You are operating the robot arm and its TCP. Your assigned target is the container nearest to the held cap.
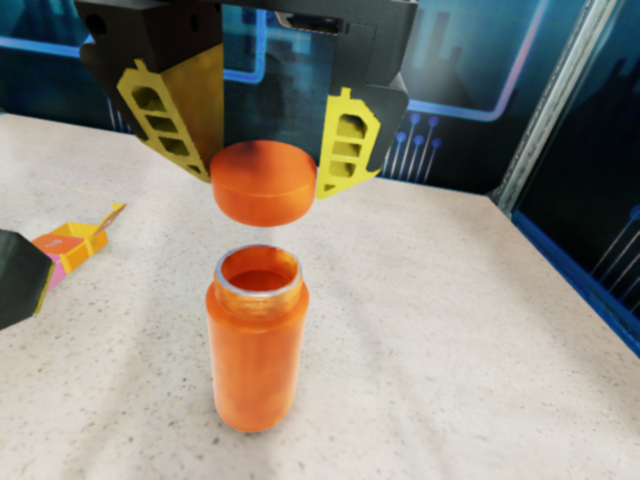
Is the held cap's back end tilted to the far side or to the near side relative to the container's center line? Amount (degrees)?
Near side, 13°
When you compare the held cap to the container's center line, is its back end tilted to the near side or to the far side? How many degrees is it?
Near side, 13°
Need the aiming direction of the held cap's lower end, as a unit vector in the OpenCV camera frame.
[-0.11, 0.71, 0.70]
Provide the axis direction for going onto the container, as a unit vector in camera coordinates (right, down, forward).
[-0.13, 0.85, 0.51]
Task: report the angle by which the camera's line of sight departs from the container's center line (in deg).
53°
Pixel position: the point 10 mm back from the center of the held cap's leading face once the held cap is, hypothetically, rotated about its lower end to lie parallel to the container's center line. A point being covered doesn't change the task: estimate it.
(266, 176)
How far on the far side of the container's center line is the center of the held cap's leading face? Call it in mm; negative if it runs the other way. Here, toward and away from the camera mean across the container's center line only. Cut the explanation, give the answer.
+27.8
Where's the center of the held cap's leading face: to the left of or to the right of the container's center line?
Right
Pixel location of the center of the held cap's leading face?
(265, 195)
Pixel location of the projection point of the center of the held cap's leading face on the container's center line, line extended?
(261, 220)
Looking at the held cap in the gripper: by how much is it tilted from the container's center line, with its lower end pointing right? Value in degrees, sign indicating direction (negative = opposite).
+3
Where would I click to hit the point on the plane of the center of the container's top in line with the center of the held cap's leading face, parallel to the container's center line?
(264, 237)
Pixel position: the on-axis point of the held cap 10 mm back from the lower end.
(265, 178)
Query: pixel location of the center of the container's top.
(260, 266)
